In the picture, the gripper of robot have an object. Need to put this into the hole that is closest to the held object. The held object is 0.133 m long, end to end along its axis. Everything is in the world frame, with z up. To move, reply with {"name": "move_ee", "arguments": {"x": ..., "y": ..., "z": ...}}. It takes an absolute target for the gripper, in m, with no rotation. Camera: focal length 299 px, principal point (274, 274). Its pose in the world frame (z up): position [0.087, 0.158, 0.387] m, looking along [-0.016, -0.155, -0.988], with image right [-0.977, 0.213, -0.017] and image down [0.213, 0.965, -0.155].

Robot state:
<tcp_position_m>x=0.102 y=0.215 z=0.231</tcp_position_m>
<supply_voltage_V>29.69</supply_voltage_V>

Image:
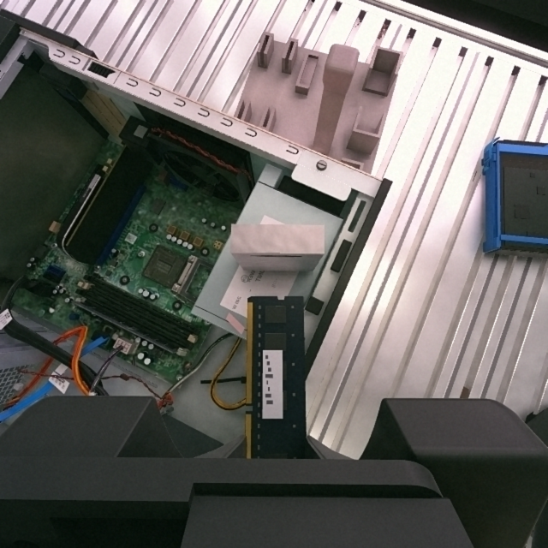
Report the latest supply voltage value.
29.69 V
